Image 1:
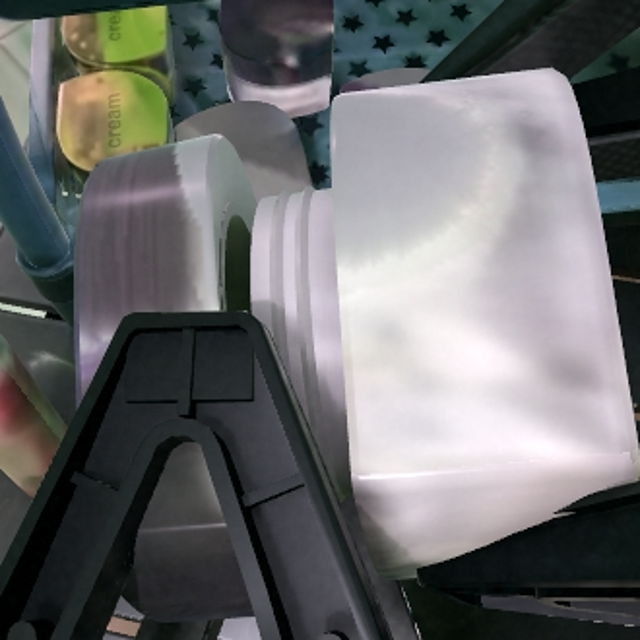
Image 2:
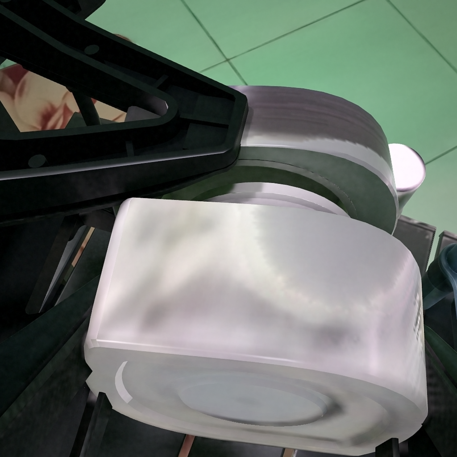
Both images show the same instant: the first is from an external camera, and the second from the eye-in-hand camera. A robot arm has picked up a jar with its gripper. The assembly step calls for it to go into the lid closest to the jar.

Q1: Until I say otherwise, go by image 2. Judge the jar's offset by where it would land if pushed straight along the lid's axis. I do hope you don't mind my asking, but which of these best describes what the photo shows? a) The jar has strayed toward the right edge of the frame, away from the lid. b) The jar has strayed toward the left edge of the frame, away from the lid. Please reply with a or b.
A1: a
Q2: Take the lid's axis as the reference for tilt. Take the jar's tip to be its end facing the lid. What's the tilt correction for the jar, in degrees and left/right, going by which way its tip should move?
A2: 3° left
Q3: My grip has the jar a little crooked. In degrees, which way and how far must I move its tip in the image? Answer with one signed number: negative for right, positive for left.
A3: 3°
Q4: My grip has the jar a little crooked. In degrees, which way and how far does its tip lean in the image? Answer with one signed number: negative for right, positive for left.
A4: -3°
